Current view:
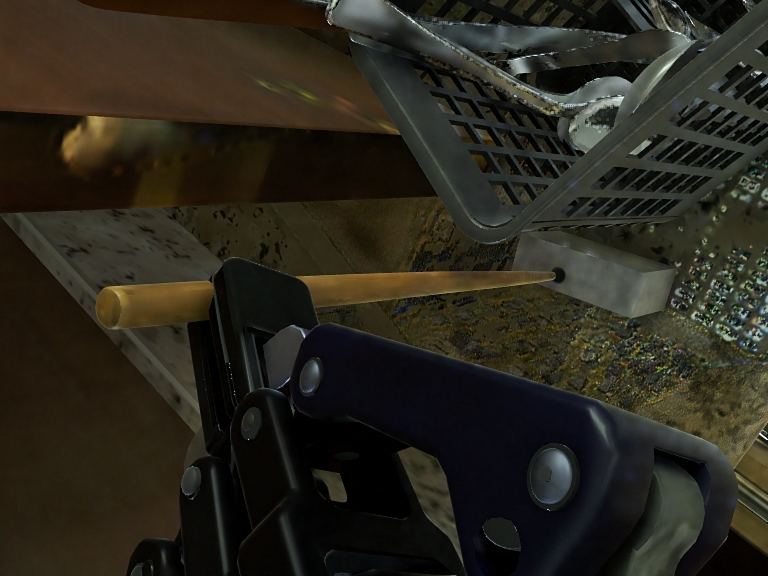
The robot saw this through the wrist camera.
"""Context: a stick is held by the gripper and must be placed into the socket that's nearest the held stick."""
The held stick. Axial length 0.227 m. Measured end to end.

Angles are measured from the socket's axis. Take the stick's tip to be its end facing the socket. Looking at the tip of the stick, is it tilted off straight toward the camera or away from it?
Away
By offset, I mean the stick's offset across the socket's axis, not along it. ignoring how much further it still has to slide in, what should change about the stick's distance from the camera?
make it closer
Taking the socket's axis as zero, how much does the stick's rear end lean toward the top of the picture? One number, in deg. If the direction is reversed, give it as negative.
1
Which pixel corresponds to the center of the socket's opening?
(558, 275)
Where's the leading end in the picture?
(552, 275)
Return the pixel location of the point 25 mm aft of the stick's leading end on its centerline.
(530, 277)
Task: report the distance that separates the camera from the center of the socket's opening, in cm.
34.3 cm
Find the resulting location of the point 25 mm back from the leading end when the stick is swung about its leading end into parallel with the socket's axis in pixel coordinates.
(524, 279)
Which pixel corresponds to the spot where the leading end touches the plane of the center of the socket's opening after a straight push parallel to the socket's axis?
(553, 275)
